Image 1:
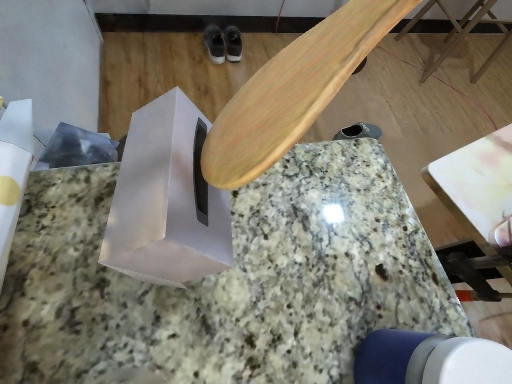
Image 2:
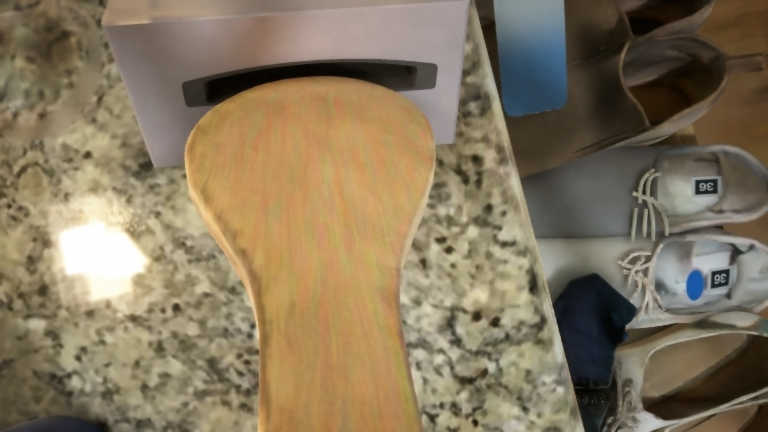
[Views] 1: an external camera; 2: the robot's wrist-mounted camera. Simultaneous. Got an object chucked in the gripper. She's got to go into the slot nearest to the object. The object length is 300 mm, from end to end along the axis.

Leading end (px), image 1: (203, 164)
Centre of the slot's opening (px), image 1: (200, 163)
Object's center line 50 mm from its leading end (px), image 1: (266, 110)
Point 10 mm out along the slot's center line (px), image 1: (214, 156)
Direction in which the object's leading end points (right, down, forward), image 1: [-0.72, 0.46, 0.53]
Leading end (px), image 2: (305, 83)
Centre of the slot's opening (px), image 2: (311, 79)
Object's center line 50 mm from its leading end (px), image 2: (310, 157)
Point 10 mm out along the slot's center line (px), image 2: (313, 100)
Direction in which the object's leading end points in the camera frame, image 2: [-0.13, -0.52, 0.84]
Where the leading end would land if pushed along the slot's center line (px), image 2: (305, 79)
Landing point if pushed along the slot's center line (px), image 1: (200, 165)
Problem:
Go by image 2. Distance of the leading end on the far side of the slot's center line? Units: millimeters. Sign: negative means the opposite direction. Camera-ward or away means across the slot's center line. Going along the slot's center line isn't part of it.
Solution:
-0.3
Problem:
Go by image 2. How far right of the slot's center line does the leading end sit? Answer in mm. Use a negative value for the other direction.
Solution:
-1.9
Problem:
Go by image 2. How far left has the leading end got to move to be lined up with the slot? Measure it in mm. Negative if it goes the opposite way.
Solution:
-1.9
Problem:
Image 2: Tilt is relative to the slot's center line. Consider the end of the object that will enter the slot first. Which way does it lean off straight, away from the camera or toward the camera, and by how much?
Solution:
Away from the camera, 16.4°
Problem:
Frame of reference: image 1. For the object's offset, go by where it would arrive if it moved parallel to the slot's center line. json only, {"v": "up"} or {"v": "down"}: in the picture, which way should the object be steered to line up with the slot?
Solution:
{"v": "up"}
